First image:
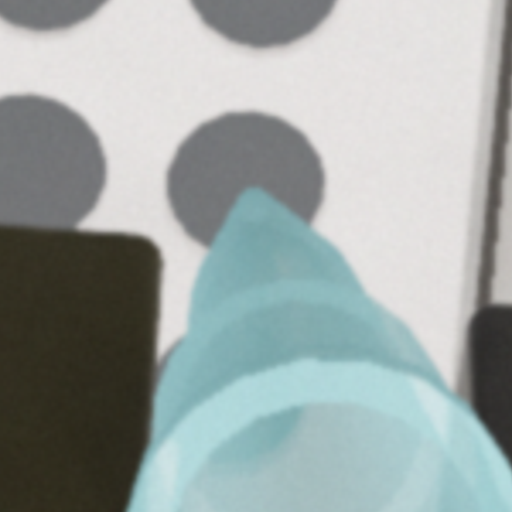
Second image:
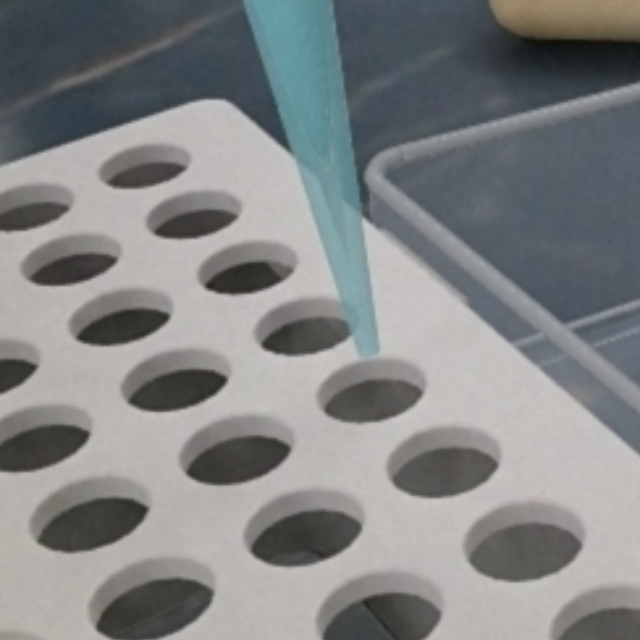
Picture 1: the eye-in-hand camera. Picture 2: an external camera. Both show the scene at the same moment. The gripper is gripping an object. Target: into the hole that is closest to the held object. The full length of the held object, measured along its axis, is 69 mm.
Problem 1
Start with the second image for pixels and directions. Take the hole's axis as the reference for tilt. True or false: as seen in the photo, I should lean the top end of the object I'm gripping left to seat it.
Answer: False
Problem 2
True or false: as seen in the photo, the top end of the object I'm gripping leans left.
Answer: True
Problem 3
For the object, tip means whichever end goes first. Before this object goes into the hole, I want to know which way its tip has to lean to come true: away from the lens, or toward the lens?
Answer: Away from the lens
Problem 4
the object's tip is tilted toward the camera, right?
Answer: yes
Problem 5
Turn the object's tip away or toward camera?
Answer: away
